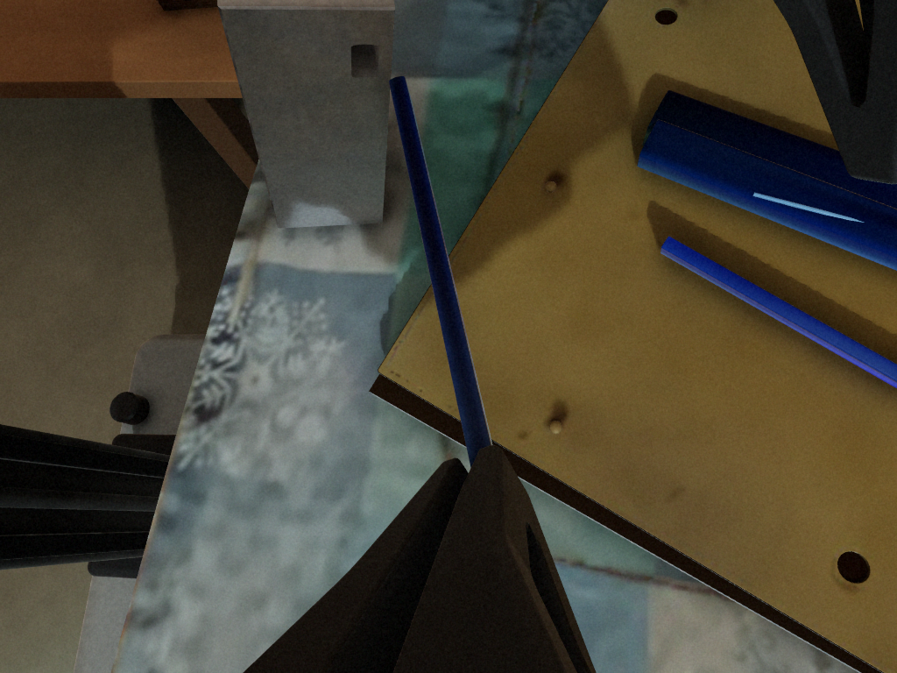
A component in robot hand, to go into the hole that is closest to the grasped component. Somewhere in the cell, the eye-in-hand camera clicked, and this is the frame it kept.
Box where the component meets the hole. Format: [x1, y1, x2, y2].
[260, 0, 510, 250]
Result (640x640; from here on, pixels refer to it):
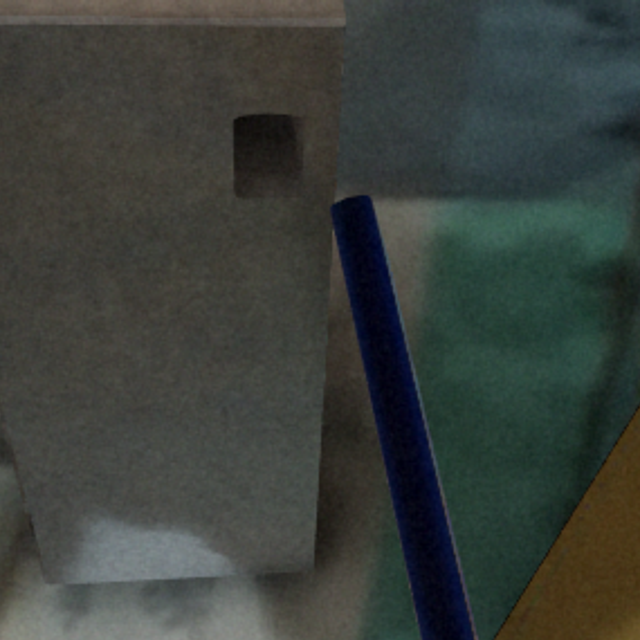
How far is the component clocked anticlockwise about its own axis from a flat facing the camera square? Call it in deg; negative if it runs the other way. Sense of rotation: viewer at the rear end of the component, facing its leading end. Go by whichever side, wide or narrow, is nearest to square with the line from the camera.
4
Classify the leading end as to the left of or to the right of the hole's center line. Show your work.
Leading end at [358, 231], hole at [268, 157]
Gap along the axis ≈ 6.1 mm
Pushed straight in, it lands at [352, 184]
Its miss has a component of 79.9 px to the right
Scale that way ≈ 9.62 px/mm
Offset = 79.9 / 9.62 = 8.3 mm
Answer: Right
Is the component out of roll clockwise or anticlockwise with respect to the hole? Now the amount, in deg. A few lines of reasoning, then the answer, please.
Across its leading end, its midline runs from [338, 236] to [379, 225]
Matched to the hole, that would run from [337, 231] to [380, 230]
So it's rolled about 16° anticlockwise
Answer: Anticlockwise, 16°
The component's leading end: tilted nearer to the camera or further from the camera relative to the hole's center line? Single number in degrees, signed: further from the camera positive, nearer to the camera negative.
10
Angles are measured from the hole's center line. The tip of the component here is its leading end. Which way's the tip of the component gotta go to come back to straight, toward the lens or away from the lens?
Toward
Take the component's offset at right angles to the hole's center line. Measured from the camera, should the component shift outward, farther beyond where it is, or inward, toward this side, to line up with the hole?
Inward
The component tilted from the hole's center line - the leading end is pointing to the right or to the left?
Left
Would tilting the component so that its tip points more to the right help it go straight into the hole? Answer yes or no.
yes
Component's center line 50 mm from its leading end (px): [442, 605]
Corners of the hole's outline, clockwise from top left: [232, 113], [305, 113], [302, 198], [234, 198]
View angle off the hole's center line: 47°
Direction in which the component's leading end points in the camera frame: [-0.19, -0.86, 0.47]
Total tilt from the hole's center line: 11°
